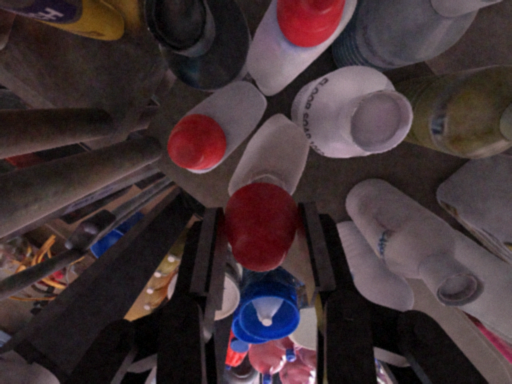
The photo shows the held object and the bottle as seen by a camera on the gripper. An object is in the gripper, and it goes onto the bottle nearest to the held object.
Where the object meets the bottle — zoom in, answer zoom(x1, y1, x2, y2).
zoom(170, 120, 350, 300)
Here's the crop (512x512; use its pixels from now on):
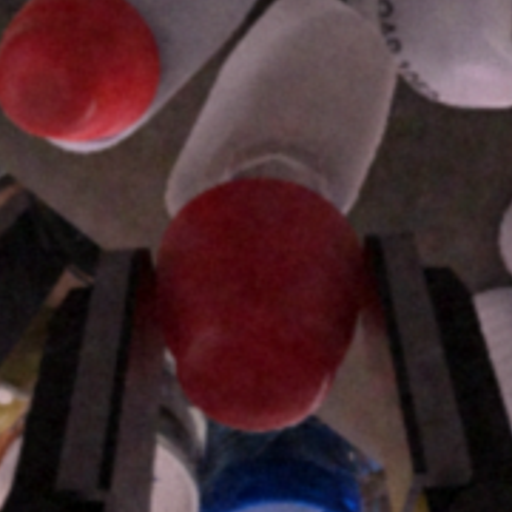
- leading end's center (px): [260, 273]
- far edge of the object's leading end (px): [256, 361]
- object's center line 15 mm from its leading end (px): [257, 321]
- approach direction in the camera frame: [0.05, -0.37, 0.93]
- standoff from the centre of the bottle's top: 40.0 mm
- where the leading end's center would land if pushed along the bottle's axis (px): [265, 190]
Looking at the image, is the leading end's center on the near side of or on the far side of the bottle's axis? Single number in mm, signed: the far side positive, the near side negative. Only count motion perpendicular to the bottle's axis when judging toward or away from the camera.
-5.2
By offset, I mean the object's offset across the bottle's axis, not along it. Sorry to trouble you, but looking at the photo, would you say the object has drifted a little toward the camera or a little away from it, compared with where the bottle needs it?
toward
